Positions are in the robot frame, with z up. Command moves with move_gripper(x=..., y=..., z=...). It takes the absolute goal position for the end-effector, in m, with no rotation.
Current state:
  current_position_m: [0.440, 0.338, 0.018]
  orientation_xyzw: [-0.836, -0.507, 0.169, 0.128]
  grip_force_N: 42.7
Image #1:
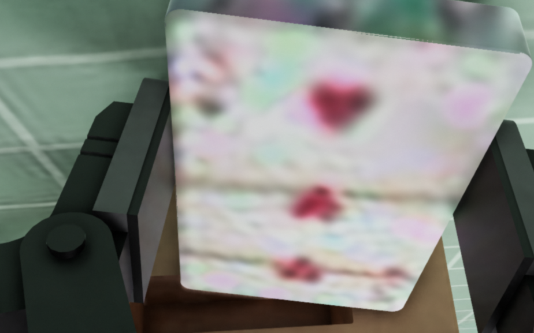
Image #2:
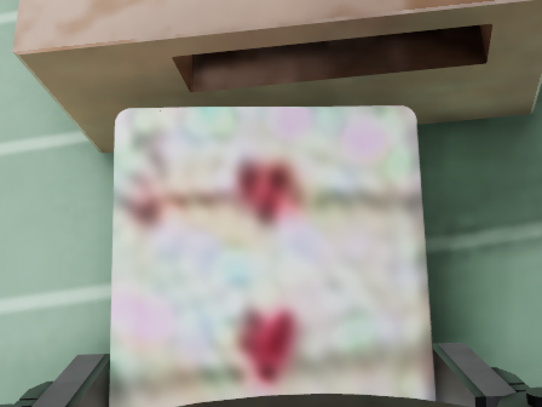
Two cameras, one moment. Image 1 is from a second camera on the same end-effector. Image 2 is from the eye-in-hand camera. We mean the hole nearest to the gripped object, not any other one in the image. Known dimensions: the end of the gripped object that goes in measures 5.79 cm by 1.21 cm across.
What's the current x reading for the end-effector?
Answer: 0.440
